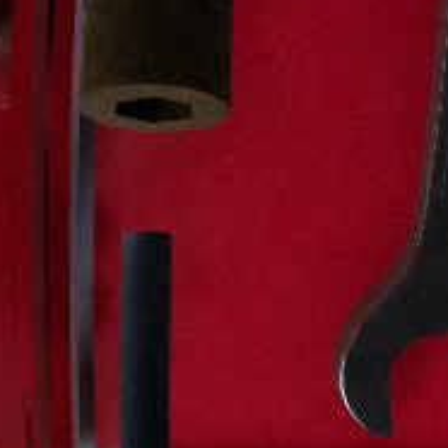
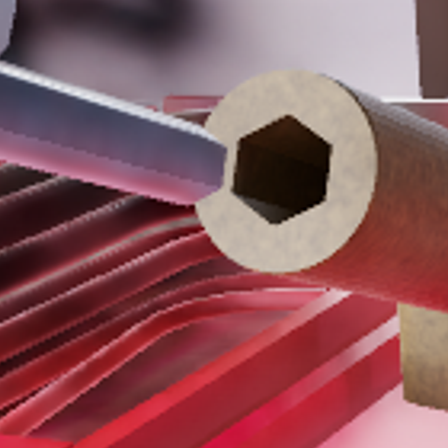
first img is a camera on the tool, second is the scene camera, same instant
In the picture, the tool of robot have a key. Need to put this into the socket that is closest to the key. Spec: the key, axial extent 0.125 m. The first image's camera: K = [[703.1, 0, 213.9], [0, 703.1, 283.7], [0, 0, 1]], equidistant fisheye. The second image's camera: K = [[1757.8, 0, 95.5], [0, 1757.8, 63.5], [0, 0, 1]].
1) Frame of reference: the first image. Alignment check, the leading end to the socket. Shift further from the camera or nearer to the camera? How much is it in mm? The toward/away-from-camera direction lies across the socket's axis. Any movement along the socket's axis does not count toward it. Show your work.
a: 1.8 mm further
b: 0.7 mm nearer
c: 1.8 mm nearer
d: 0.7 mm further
The first image: leading end at (147, 234), socket at (154, 110)
The second image: leading end at (193, 165), socket at (281, 169)
Let g be the gap along the axis, d the offset away from the first image's camera, and s the offset to the right in the first image
s ≈ -0.2 mm
In the first image it looks 13.7 mm out along the axis: 0.95 g + 0.31 d = 13.7
In the second image it looks 1.8 mm across the axis (down is positive): 0.98 d - 0.2 s = 1.8
Solving: g = 13.8 mm, d = 1.8 mm
Answer: c

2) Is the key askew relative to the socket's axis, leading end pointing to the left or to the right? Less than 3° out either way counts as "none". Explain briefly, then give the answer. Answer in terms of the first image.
Leading end at (147, 234)
20 mm back along its center line: (146, 414)
If it were straight, that would be at (142, 414)
The difference has a component of 4.5 px to the right
At about 9.05 px/mm, that's 4.5 / 9.05 = 0.5 mm
Its rear end leans asin(0.5 / 20) = 1° that way, so its leading end points to the left
Answer: none

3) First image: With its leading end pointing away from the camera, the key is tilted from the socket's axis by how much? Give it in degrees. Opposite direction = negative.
-1
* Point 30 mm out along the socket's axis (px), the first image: (144, 381)
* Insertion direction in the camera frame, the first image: [0.03, -1.00, 0.07]
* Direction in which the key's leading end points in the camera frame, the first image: [0.00, -1.00, 0.06]
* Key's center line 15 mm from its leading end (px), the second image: (91, 135)
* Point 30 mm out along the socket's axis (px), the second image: (84, 105)
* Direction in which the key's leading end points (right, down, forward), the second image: [0.52, 0.19, 0.84]
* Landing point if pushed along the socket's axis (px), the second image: (276, 190)
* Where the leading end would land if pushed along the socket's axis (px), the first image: (152, 115)

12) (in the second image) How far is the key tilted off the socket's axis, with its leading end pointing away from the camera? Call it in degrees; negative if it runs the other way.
2
